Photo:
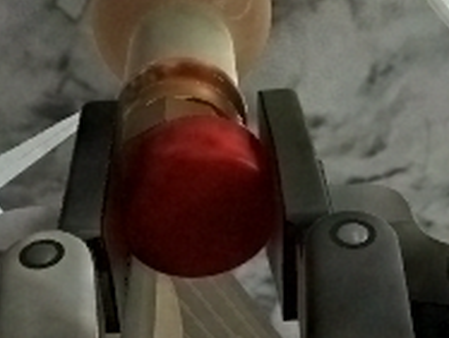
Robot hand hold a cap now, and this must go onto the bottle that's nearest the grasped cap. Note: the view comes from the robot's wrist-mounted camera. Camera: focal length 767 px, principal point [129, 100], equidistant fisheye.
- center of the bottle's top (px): [173, 175]
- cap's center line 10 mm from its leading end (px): [193, 211]
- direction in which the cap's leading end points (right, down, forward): [0.08, -0.44, 0.90]
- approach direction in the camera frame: [0.07, -0.44, 0.90]
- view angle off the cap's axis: 32 degrees
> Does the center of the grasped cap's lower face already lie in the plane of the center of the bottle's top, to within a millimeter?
yes
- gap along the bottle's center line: 1 mm
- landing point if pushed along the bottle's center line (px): [194, 176]
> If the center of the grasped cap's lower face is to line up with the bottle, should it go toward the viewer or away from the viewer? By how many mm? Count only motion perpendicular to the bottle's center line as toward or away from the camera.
0 mm
